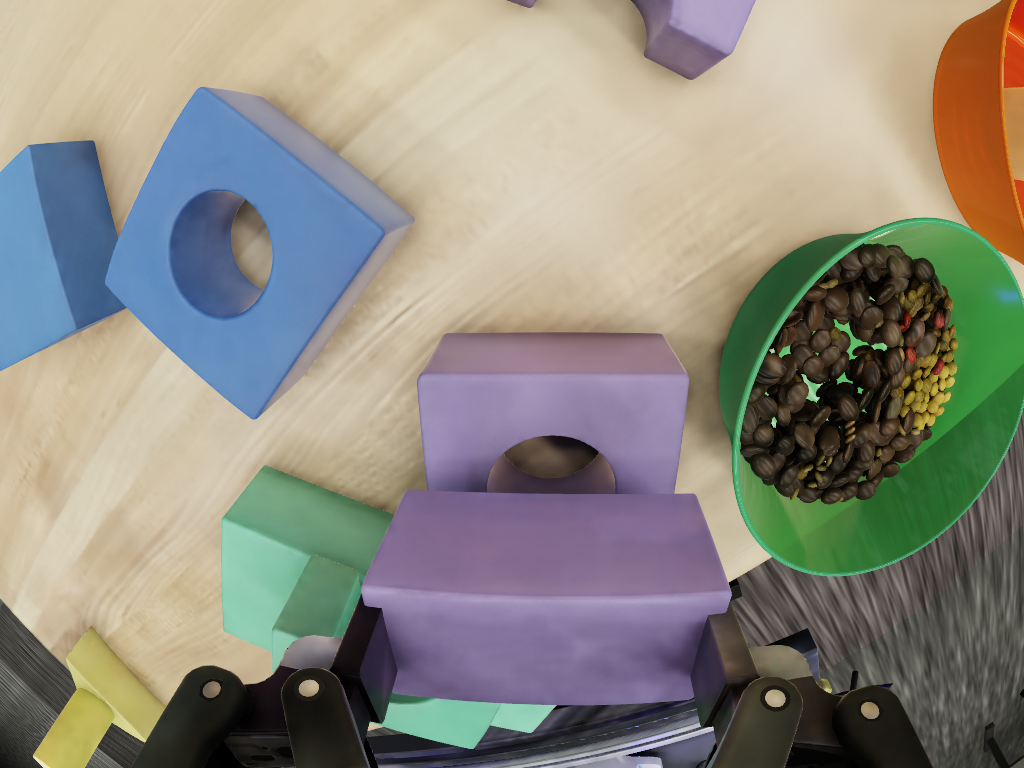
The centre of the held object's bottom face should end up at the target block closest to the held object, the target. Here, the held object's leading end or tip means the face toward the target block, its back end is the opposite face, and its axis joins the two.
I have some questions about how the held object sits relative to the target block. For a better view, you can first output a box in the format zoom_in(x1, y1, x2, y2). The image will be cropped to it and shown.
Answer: zoom_in(250, 218, 800, 768)
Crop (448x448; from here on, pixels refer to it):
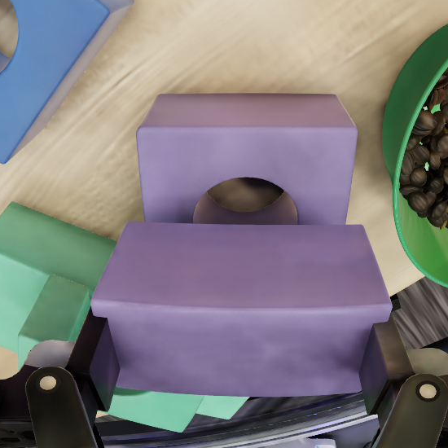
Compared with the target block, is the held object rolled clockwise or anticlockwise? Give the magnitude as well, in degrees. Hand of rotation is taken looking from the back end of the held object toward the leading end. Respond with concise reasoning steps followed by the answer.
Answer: Across its leading end, its midline runs from (132, 265) to (355, 268)
Matched to the target block, that would run from (132, 265) to (354, 269)
So it's rolled about 0°
So: 0 deg
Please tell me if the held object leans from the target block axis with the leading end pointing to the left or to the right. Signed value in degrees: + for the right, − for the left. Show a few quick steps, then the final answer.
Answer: Leading end at (243, 270)
30 mm back along its center line: (241, 337)
If it were straight, that would be at (243, 337)
The difference has a component of 1.5 px to the left
At about 3.56 px/mm, that's 1.5 / 3.56 = 0.4 mm
Its back end leans asin(0.4 / 30) = 1° that way, so its leading end points to the right
So: 1
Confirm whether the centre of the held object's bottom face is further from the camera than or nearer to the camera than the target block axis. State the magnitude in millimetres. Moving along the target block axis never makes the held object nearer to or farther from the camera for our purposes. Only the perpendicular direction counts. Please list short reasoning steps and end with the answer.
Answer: Leading end at (243, 270), target block at (245, 224)
Gap along the axis ≈ 20.0 mm
Pushed straight on, it lands at (243, 236)
Its miss has a component of 11.8 px further from the camera
Scale that way ≈ 2.19 px/mm
Offset = 11.8 / 2.19 = 5.4 mm
So: Further, 5.4 mm
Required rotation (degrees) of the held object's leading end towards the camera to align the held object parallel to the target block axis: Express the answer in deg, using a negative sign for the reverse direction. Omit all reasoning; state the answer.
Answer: 0
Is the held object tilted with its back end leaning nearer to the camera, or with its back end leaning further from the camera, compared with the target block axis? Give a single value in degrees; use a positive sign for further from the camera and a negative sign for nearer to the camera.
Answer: 0
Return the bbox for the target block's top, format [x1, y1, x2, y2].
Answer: [133, 126, 360, 297]
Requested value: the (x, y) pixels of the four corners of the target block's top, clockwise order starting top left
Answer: (133, 126), (360, 127), (333, 297), (152, 295)
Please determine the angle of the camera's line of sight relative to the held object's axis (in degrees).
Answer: 40 deg
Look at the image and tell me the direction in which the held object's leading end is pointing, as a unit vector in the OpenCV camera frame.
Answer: [0.07, -0.38, 0.92]
